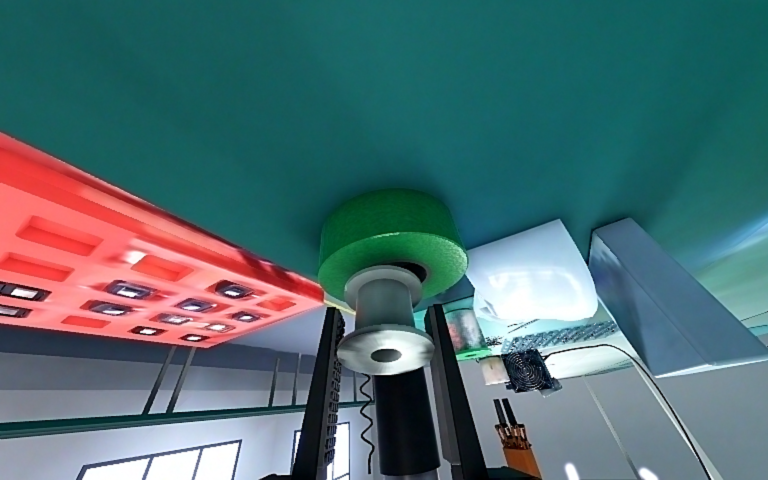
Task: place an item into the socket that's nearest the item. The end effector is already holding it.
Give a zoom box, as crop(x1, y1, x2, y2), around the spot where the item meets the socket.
crop(280, 150, 490, 360)
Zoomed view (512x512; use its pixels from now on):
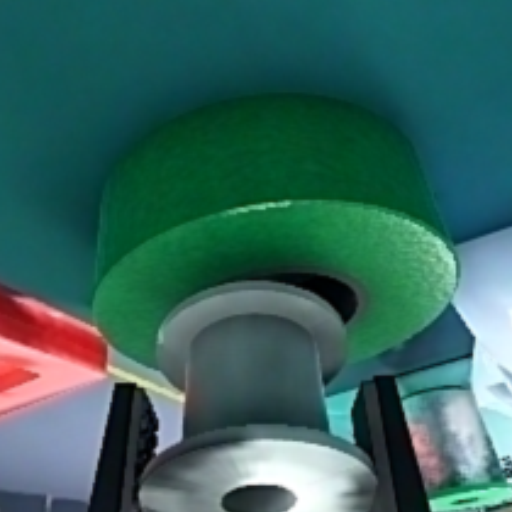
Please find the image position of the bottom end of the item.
[252, 346]
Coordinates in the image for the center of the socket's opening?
[278, 315]
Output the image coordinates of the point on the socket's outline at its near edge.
[275, 273]
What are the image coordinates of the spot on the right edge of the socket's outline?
[357, 305]
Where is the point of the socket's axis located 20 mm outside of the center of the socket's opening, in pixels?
[286, 375]
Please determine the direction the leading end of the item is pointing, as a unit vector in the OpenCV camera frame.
[-0.04, -0.63, 0.77]
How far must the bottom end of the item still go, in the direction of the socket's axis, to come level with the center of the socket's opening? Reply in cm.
1.97 cm
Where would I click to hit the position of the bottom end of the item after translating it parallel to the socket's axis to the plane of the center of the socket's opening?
[245, 282]
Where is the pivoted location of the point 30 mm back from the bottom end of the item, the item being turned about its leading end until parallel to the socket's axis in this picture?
[264, 467]
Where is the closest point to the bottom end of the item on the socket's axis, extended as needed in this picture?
[286, 374]
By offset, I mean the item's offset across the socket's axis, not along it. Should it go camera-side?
No.
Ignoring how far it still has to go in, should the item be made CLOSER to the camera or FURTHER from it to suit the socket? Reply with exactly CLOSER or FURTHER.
FURTHER
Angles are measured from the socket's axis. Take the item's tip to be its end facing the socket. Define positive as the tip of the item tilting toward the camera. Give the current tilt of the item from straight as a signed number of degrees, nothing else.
-14
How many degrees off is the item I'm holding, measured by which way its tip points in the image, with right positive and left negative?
2°
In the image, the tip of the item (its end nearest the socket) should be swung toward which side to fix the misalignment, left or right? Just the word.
left
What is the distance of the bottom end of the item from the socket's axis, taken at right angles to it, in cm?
2.45 cm
